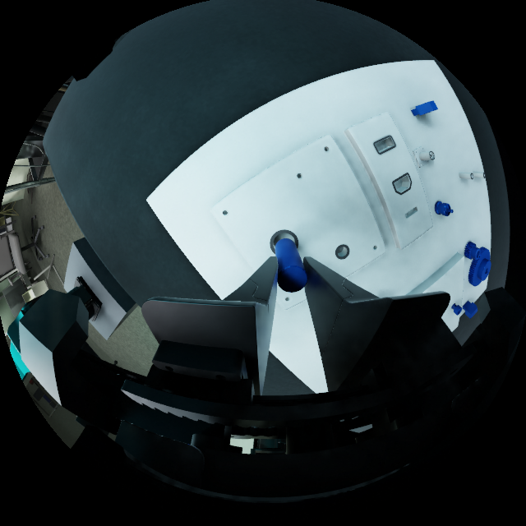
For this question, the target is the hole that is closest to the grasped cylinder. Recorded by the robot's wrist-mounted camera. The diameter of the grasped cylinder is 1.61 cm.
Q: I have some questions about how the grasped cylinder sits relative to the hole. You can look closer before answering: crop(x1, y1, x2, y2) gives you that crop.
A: crop(240, 210, 340, 310)
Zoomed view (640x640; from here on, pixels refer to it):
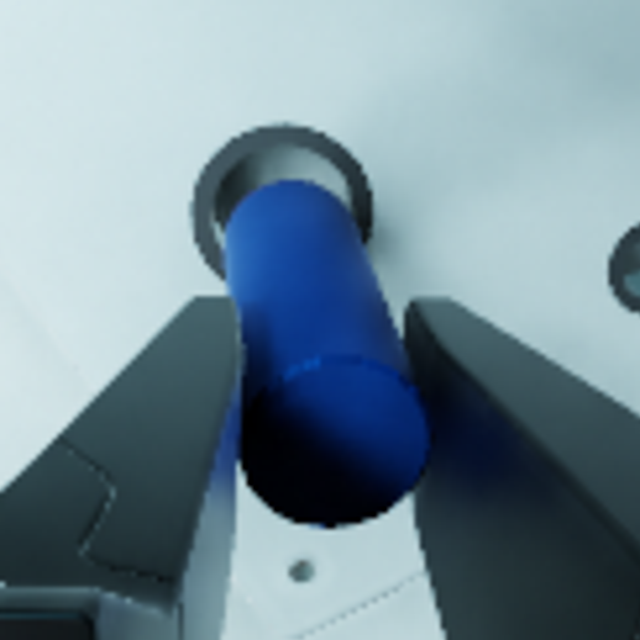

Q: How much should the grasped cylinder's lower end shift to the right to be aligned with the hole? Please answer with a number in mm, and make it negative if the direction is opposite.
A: 0

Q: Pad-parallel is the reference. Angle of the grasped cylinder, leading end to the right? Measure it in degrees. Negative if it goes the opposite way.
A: +0.3

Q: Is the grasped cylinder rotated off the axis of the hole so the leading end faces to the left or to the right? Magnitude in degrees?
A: left, 0.2°

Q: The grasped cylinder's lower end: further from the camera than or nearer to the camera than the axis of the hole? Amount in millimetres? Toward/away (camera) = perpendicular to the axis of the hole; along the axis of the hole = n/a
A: further, 3 mm

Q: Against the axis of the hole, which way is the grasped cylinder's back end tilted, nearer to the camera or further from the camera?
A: further
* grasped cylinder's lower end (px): [290, 243]
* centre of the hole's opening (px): [282, 214]
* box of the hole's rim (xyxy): [212, 145, 352, 281]
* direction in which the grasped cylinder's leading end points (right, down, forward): [0.04, -0.41, 0.91]
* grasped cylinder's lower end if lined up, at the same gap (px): [284, 222]
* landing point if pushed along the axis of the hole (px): [288, 234]
